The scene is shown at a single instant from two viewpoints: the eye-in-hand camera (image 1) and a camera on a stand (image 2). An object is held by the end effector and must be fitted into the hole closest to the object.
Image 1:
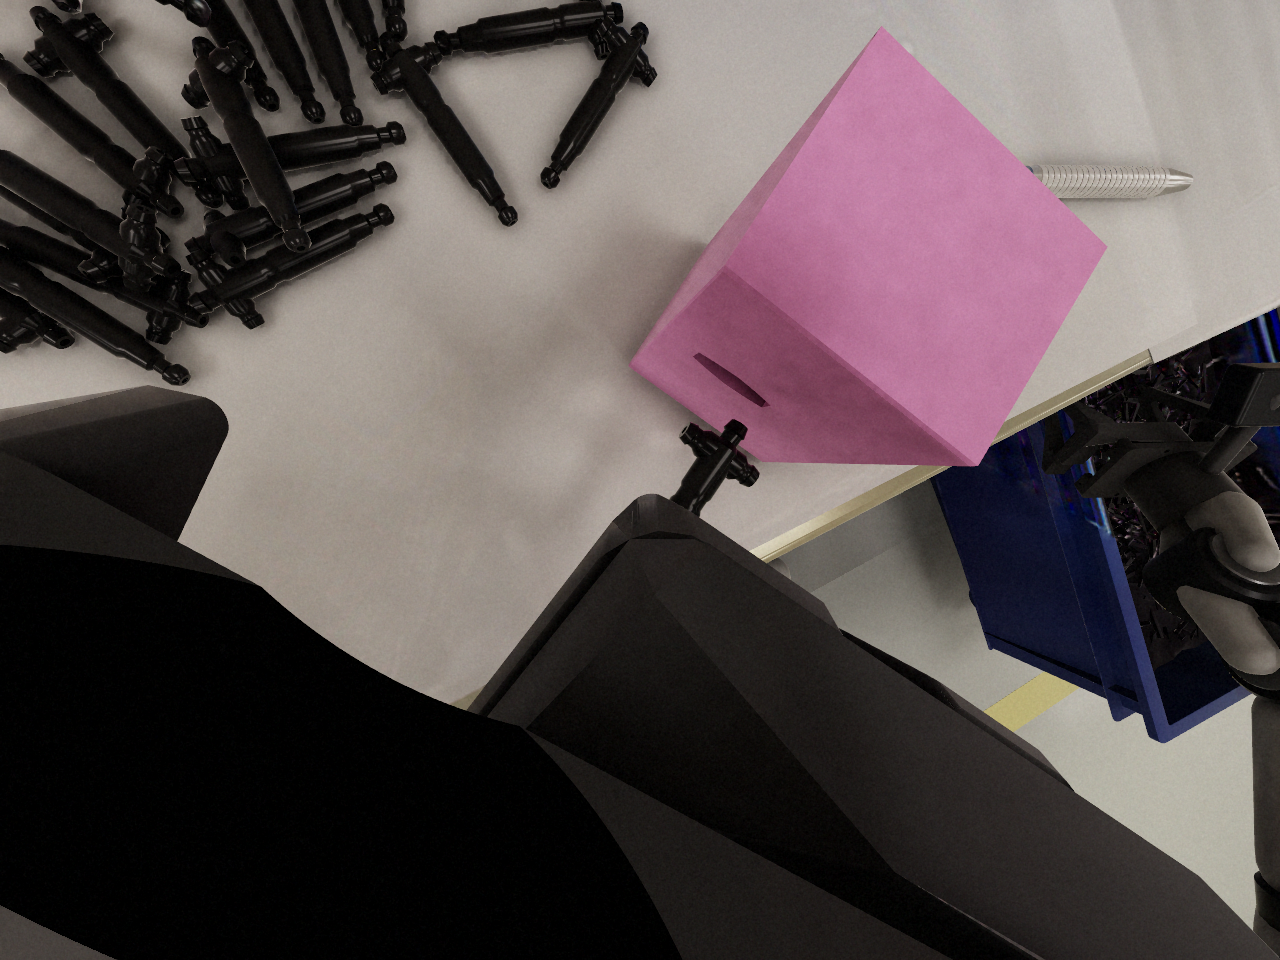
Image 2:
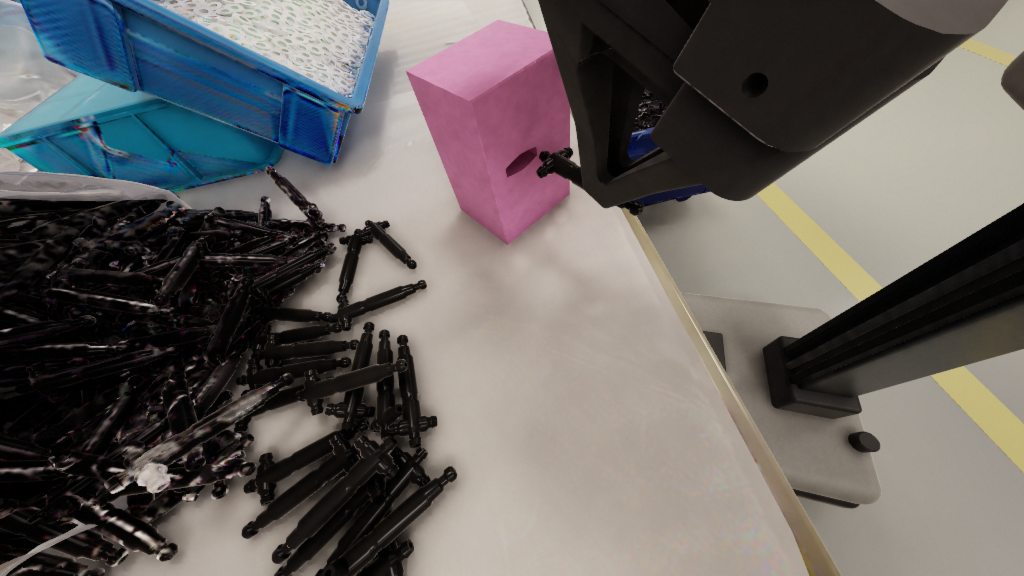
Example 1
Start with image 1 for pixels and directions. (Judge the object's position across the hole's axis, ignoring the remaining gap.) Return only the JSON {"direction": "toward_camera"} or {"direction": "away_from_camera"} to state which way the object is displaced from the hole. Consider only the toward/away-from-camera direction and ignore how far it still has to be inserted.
{"direction": "toward_camera"}

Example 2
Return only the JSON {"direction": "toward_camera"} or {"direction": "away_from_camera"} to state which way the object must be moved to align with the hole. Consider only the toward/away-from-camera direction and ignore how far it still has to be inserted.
{"direction": "away_from_camera"}

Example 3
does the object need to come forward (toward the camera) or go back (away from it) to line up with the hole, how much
back, 1.8 mm

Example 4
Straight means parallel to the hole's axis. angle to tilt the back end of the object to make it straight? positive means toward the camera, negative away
+2°

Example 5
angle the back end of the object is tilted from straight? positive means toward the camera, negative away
-2°

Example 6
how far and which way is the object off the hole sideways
7.3 mm right
